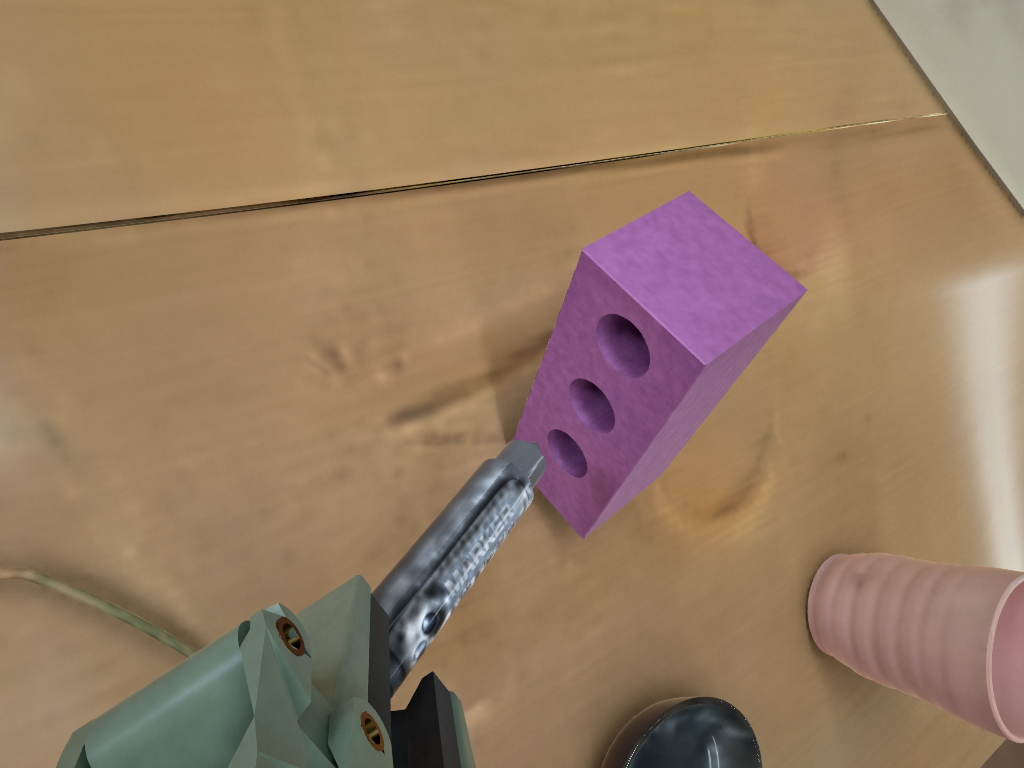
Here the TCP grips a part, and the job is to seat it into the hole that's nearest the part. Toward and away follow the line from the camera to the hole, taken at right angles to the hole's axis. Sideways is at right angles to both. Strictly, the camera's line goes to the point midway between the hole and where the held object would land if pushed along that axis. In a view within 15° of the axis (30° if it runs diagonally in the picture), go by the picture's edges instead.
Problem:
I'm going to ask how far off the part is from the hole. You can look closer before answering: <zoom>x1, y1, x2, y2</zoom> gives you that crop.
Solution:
<zoom>290, 300, 680, 690</zoom>
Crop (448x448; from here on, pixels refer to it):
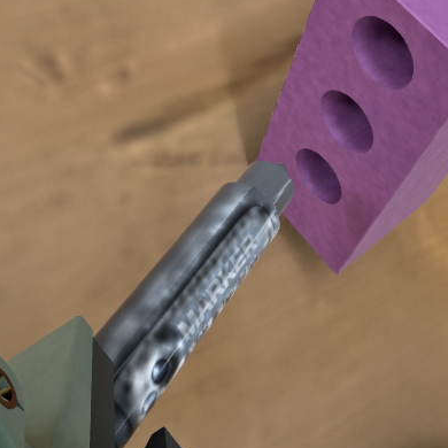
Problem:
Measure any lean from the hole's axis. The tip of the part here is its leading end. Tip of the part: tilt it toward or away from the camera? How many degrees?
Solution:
Toward, 14.6°
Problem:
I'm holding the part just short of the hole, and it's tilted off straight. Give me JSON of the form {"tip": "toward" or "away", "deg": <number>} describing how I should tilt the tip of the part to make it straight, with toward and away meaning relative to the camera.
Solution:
{"tip": "toward", "deg": 14.6}
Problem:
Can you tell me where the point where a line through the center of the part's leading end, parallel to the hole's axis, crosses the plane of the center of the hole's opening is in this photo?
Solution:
(346, 121)
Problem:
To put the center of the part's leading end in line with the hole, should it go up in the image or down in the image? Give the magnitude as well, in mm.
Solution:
0.0 mm
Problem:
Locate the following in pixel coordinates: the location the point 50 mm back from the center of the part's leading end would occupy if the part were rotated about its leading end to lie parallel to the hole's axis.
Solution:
(136, 267)
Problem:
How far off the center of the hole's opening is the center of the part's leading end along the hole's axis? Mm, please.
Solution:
25.4 mm
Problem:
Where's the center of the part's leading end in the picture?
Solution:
(283, 165)
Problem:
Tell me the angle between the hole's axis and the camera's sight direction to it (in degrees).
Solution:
57.4°
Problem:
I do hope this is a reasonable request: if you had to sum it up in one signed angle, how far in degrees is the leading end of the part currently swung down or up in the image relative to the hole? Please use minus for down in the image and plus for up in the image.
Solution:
+12.9°
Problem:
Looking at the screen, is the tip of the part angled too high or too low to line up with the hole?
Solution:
Too high
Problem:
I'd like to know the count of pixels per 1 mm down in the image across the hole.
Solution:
3.4
